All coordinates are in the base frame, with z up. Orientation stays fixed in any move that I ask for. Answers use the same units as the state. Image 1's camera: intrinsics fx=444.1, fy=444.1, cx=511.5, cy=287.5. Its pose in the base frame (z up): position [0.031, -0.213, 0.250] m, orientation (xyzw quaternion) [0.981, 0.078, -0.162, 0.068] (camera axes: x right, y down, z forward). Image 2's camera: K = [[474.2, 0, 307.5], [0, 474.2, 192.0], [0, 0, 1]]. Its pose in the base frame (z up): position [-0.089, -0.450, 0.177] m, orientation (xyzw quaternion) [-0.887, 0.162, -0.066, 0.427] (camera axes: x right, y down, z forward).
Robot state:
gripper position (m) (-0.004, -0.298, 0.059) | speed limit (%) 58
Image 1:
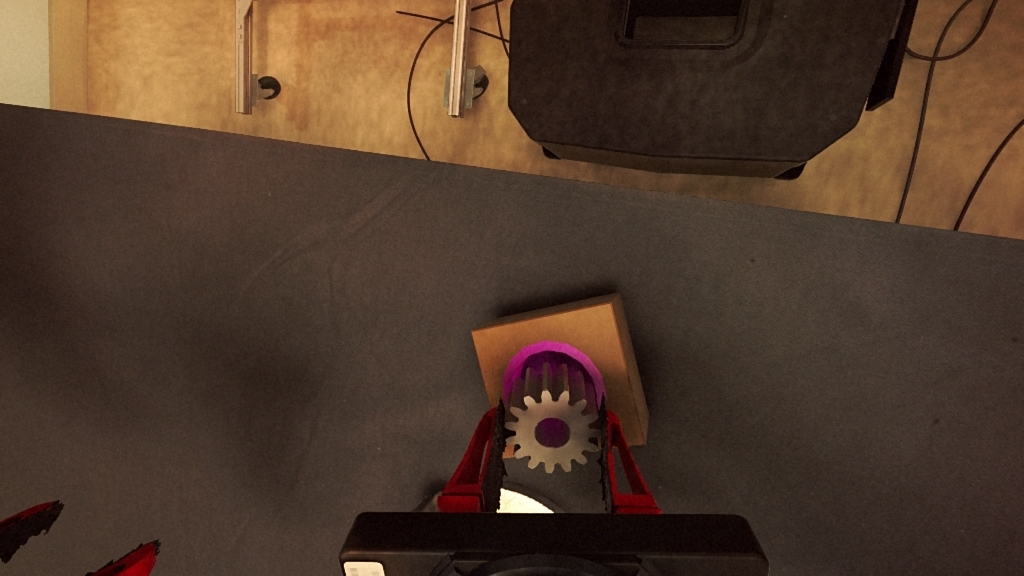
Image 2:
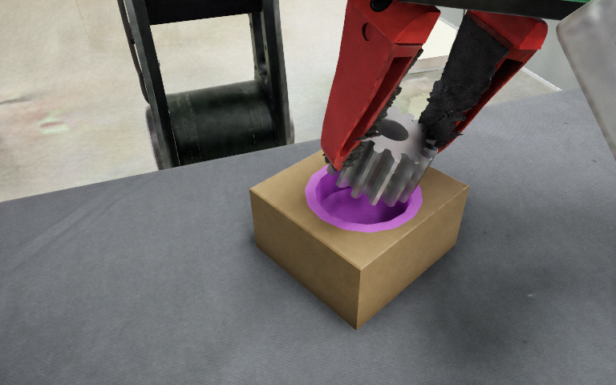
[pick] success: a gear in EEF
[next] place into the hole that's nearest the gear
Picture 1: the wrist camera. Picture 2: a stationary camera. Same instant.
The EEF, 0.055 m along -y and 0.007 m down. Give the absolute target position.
(-0.004, -0.353, 0.052)
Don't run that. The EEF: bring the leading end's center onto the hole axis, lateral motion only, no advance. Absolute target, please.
(-0.006, -0.298, 0.059)
